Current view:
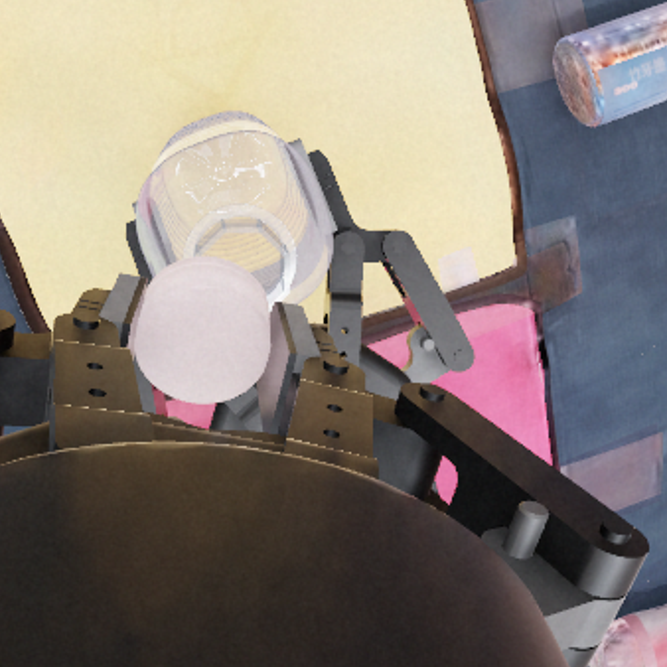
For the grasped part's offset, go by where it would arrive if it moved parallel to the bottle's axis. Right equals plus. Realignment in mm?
10.2 mm

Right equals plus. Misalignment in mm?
-10.2 mm

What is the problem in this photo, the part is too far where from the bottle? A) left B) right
A

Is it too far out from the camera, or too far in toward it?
Too far out from the camera, 6.4 mm.

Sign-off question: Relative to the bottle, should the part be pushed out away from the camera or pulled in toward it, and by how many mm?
In toward the camera, 6.4 mm

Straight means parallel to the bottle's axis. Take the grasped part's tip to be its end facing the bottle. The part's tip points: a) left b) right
b

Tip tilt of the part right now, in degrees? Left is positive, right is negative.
-4°

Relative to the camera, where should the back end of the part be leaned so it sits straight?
Toward the camera

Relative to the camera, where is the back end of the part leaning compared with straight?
Away from the camera

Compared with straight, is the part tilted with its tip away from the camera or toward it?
It's tilted with its tip toward the camera.
